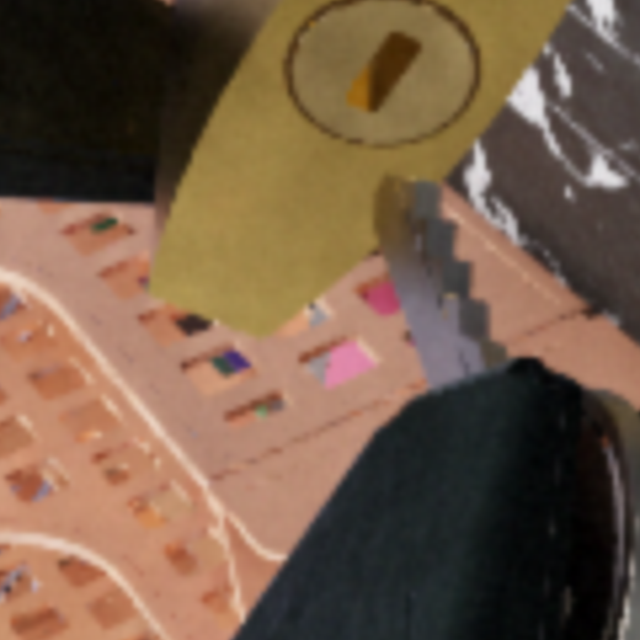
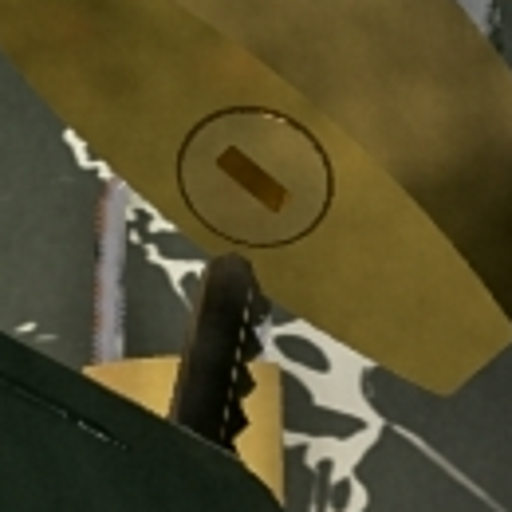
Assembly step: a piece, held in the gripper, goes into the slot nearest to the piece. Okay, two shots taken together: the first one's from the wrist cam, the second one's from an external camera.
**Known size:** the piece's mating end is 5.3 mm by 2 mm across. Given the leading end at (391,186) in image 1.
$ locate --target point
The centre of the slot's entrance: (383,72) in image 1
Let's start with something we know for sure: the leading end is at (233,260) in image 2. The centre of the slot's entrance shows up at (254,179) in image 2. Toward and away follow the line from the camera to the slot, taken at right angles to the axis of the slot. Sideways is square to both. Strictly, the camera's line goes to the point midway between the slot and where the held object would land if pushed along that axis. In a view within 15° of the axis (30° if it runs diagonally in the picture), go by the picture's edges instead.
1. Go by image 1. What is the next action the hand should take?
Swing the piece's tail end 12° left and 4° away from the camera, pivoting on its leading end. Turn it 10° clockwise, as seen from its tail end. Then guide it straight in.

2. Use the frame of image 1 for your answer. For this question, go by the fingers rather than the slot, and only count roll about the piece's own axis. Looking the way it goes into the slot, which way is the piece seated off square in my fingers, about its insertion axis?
Counterclockwise
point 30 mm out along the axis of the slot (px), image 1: (392,428)
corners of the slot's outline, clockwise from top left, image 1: (391,28), (425,43), (375,115), (341,101)
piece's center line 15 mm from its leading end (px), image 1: (454,351)
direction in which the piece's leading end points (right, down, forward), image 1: [-0.22, -0.56, 0.80]
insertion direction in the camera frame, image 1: [-0.02, -0.63, 0.77]
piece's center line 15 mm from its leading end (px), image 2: (202,415)
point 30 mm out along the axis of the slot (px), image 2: (174,404)
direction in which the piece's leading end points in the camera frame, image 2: [0.02, -0.74, 0.68]
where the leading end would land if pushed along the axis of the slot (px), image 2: (260,184)
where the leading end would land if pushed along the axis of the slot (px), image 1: (388,66)

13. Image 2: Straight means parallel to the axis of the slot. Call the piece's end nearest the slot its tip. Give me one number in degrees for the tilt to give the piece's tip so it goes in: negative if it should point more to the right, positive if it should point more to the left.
-5°

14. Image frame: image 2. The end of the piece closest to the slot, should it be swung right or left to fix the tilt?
It should be swung right.
